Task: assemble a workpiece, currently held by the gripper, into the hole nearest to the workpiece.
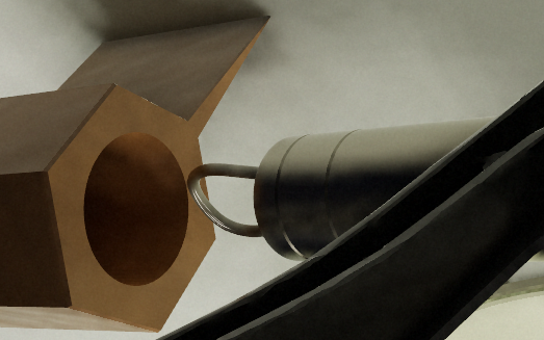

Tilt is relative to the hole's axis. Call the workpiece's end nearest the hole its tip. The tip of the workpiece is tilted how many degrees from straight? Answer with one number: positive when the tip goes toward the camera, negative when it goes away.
-7°

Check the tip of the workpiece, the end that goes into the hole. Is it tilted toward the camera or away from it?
Away from it

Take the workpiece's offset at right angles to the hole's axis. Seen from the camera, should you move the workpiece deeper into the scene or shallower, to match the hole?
Shallower

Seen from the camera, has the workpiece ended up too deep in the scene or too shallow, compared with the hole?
Too deep
